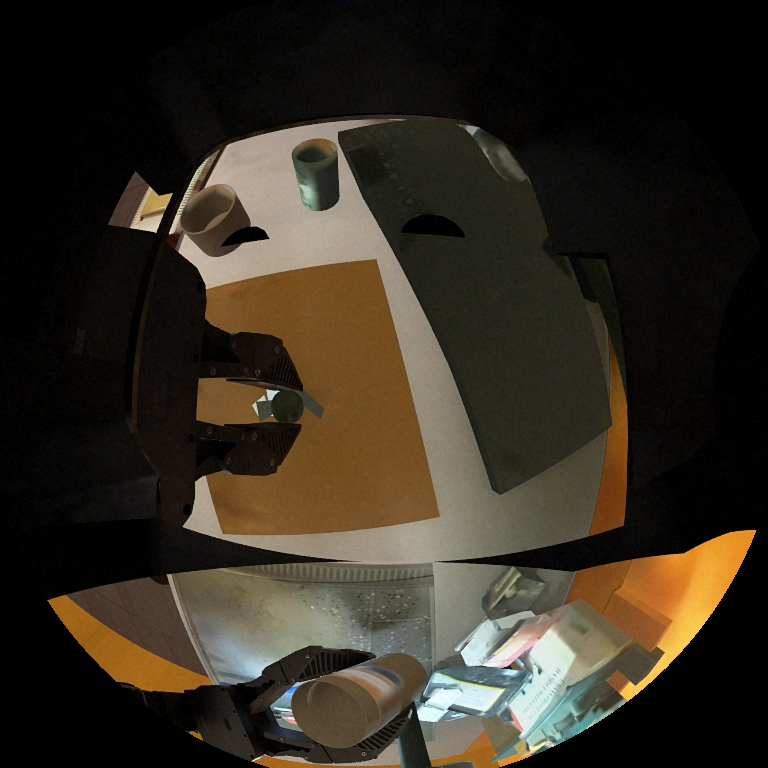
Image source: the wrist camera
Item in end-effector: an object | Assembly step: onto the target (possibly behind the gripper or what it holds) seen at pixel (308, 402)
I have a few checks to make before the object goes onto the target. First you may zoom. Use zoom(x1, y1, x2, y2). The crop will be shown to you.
zoom(230, 350, 340, 460)
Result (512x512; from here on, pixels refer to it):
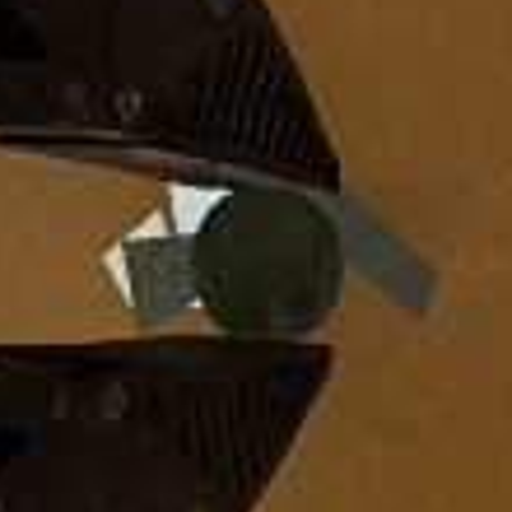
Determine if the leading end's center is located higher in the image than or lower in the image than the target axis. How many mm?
lower, 2.9 mm
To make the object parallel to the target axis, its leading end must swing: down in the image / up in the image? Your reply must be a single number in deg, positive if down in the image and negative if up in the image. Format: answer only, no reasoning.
3.5
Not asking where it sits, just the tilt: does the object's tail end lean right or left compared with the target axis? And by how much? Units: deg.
Unclear from this view: probably between 38.0° left and 10.0° left. A closer look or another angle would help.
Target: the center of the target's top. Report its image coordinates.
(366, 246)
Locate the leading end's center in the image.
(275, 263)
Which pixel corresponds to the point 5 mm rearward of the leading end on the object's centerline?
(260, 265)
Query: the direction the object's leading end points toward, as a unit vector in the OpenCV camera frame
[0.16, -0.01, 0.99]
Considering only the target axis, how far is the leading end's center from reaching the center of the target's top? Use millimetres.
Hard to tell from nearly end-on: roughly 1 to 24 mm. A side view would settle it.
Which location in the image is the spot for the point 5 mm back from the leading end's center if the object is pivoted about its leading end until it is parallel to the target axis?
(268, 264)
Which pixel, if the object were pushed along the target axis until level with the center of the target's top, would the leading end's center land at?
(286, 261)
